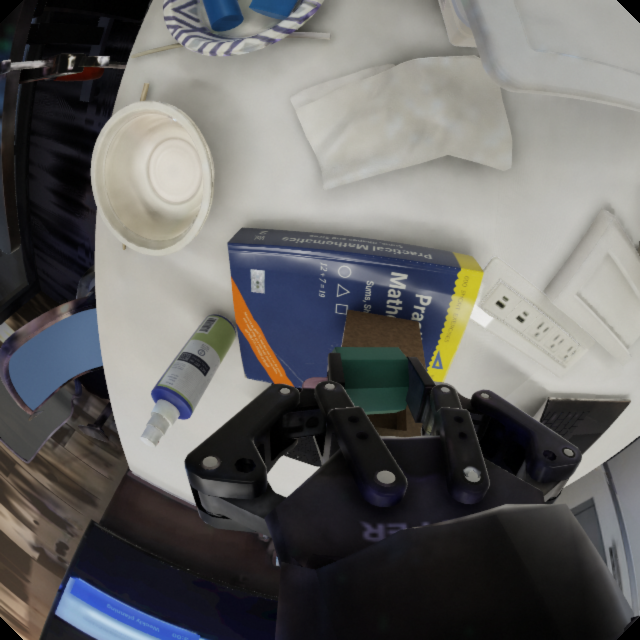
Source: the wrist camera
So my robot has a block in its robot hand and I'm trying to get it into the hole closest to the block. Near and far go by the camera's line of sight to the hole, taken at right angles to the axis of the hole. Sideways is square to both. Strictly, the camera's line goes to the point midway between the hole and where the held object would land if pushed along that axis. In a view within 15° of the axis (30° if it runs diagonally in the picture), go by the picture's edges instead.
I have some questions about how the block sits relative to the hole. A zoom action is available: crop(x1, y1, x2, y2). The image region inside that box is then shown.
crop(270, 340, 460, 530)
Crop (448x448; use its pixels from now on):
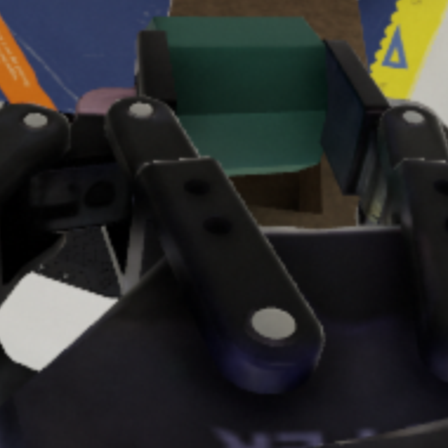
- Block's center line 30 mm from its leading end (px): (234, 59)
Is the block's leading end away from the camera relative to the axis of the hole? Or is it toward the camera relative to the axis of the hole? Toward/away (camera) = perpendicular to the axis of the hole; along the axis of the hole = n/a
Toward
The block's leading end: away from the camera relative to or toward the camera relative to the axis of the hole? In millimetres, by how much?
Toward, 16.4 mm
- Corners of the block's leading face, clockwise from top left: (136, 139), (276, 134), (298, 175), (148, 182)
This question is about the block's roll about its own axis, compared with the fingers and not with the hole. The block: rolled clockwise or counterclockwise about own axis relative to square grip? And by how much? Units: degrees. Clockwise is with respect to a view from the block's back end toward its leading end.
Counterclockwise, 8°
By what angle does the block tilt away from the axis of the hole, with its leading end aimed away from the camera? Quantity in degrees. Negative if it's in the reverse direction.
-15
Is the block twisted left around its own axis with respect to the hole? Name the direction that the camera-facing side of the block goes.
No
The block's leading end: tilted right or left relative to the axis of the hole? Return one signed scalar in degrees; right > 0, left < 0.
6
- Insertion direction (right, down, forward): [-0.09, 0.80, 0.60]
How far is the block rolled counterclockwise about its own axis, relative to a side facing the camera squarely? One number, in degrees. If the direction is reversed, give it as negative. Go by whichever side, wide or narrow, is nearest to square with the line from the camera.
21
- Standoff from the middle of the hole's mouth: 11.6 mm
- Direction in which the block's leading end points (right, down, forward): [-0.08, 0.93, 0.35]
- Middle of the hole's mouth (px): (251, 148)
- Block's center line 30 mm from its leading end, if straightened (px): (240, 81)
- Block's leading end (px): (216, 157)
